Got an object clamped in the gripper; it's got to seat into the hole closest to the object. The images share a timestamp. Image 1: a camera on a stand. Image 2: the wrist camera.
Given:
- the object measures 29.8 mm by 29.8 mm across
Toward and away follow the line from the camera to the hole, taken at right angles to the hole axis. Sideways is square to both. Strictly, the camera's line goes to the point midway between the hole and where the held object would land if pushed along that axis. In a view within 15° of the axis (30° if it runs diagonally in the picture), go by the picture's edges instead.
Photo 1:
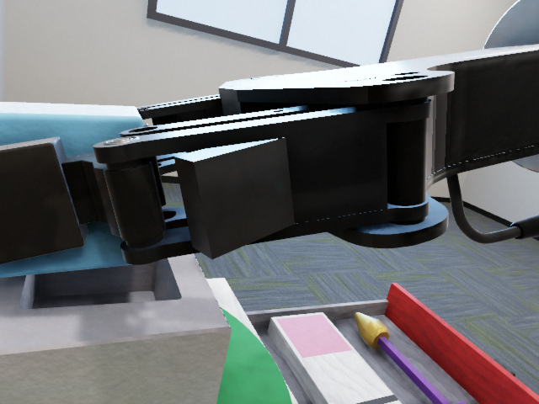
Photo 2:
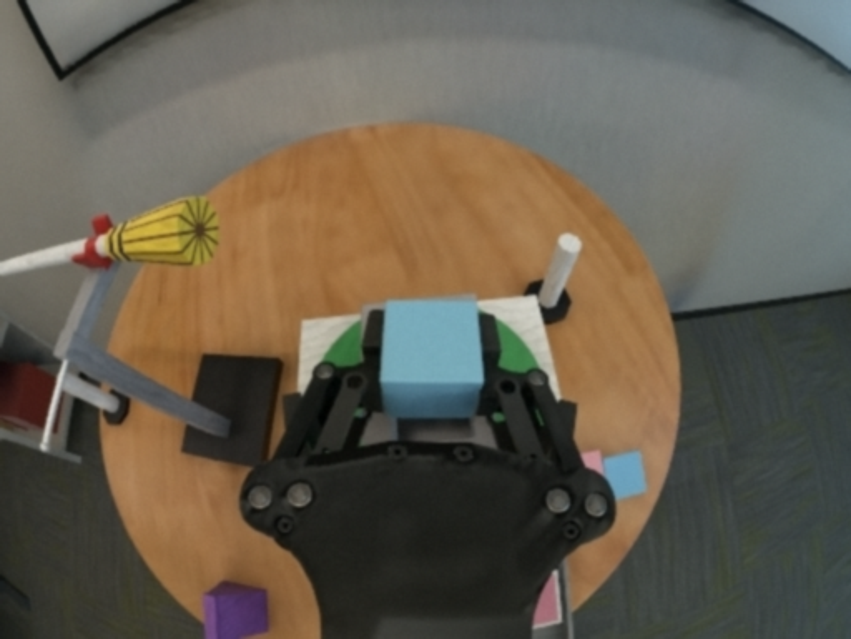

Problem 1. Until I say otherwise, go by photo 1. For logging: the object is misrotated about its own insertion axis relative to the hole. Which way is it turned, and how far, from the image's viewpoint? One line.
clockwise 4 degrees

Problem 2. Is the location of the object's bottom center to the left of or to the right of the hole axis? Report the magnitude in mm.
6.4 mm left

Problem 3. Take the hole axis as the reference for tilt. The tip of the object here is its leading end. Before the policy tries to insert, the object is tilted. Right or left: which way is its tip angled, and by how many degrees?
Right, 7 degrees

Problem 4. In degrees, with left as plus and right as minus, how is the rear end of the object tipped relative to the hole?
+7°

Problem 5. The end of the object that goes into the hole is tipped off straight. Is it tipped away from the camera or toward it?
toward

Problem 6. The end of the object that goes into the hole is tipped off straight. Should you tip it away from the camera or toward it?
away

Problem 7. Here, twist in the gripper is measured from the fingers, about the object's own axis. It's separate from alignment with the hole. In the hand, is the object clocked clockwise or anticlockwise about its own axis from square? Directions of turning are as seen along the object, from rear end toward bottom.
anticlockwise

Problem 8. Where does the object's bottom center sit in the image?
(75, 243)

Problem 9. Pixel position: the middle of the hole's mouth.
(104, 265)

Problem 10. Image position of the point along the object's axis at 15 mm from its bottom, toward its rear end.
(69, 178)

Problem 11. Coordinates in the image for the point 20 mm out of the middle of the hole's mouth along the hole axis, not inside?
(110, 186)

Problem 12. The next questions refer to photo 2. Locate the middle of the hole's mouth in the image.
(430, 401)

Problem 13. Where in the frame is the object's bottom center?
(429, 381)

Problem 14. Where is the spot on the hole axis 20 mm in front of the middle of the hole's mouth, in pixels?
(427, 385)

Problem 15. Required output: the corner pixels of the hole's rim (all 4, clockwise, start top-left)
(388, 368), (465, 360), (475, 437), (392, 445)

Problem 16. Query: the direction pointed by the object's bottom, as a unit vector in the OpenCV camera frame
[-0.01, 0.58, 0.81]

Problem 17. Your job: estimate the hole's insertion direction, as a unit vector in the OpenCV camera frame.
[0.06, 0.47, 0.88]

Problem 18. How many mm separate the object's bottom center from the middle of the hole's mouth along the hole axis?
5.7 mm

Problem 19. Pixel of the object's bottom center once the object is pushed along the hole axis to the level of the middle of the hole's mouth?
(430, 385)

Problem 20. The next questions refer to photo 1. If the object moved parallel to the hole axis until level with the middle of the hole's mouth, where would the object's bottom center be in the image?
(74, 265)
